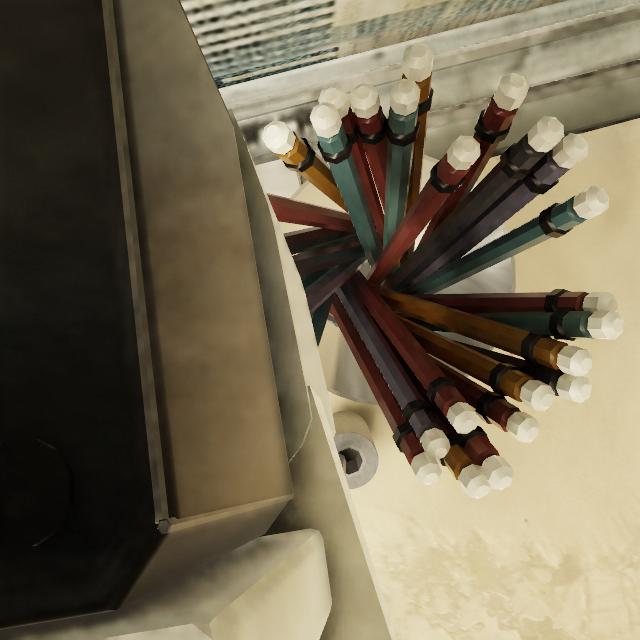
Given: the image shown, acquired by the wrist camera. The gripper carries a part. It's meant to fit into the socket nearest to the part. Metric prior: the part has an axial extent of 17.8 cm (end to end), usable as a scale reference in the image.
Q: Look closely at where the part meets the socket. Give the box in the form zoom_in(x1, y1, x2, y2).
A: zoom_in(290, 410, 390, 510)
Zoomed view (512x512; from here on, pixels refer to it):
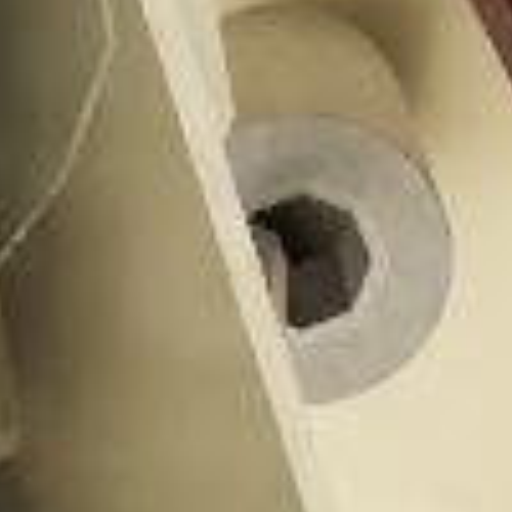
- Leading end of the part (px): (247,260)
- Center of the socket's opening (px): (302,261)
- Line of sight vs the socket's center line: 18.6°
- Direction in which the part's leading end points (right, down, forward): [0.06, -0.03, 1.00]
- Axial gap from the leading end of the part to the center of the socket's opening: 1.4 mm
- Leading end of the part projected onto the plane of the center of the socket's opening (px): (246,255)
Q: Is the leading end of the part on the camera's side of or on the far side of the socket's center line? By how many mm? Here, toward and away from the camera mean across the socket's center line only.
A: Camera's side, 1.5 mm
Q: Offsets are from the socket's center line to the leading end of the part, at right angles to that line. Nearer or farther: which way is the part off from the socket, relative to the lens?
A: Nearer
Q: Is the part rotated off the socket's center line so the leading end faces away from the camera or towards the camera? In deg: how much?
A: Hard to tell from this view: probably between 5.0° towards and 44.0° away. I'd look again from closer, or from another side.
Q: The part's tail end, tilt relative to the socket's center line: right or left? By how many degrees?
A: Unclear from this view: probably between 37.0° left and 11.0° right. I'd look again from closer, or from another side.
